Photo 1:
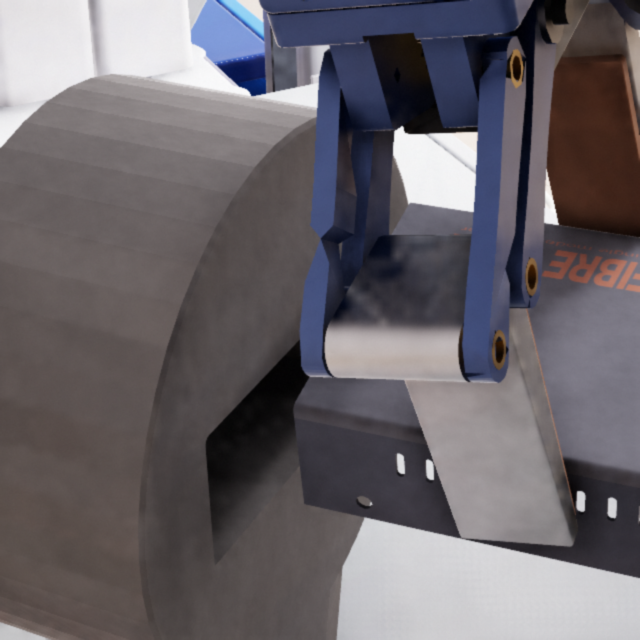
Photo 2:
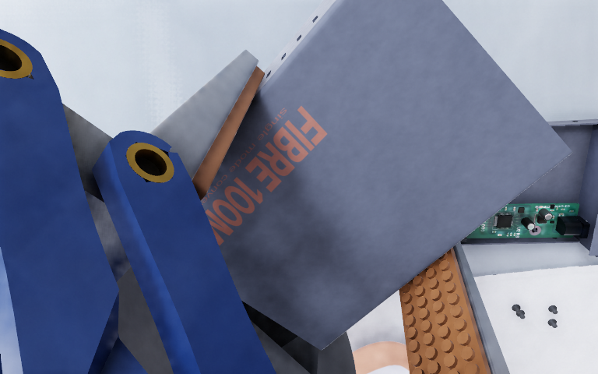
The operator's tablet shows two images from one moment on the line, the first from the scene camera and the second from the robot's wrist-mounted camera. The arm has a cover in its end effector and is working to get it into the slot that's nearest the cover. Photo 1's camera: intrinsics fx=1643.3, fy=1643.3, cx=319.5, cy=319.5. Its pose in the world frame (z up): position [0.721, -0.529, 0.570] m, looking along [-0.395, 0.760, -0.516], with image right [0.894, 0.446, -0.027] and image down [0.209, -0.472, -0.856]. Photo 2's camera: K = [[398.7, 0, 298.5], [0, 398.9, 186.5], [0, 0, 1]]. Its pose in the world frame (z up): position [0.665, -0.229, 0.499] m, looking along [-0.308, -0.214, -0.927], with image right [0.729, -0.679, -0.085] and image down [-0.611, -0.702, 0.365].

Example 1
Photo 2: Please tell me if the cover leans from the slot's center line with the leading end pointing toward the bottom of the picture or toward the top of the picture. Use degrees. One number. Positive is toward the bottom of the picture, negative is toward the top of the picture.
5
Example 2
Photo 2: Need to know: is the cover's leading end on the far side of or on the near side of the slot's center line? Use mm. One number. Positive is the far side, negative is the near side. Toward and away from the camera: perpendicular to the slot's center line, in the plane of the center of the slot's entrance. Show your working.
Photo 2: leading end at [243, 271], slot at [251, 285]
Photo 1: leading end at [360, 344], slot at [298, 405]
Let g be the gap along the axis, d the offset away from photo 2's camera, and s the offset downward in photo 2
s ≈ -5.8 mm
In photo 2 it looks 0.7 mm out along the axis: 0.85 g + 0.53 d + 0.01 s = 0.7
In photo 1 it looks -15.6 mm across the axis (down is positive): 0.95 d + 0.32 s = -15.6
Solving: g = 9.9 mm, d = -14.5 mm
Final answer: -14.5
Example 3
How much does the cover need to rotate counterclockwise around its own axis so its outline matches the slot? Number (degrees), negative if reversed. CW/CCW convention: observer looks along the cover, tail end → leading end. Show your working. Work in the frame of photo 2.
Across its leading end, its midline runs from [152, 211] to [320, 322]
Matched to the slot, that would run from [158, 203] to [320, 332]
So it's rolled about 8° counterclockwise
Final answer: -8
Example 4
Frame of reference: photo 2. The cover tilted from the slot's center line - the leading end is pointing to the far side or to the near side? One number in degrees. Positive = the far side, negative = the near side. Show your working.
If it were straight, the cover would be seen about 59° from end-on
It's seen about 57° from end-on
Its tail end leans 59 - 57 = 2° to the near side, so its leading end points to the far side
Final answer: 2
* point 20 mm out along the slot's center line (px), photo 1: [384, 427]
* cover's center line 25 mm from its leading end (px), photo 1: [474, 365]
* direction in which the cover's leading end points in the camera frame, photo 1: [-0.93, -0.17, 0.33]
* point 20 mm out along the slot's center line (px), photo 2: [289, 256]
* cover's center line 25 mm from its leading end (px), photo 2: [292, 223]
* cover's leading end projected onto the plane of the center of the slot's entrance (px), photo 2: [223, 287]
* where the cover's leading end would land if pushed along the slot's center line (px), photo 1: [318, 334]
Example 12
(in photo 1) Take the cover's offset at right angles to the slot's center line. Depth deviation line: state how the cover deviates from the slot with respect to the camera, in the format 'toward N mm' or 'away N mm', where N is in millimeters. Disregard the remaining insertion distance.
away 1.3 mm
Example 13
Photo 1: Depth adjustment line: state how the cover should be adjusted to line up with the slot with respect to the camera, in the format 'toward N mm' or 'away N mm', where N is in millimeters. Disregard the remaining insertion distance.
toward 1.3 mm
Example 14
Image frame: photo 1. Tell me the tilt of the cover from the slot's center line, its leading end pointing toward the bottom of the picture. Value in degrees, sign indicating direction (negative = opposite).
3
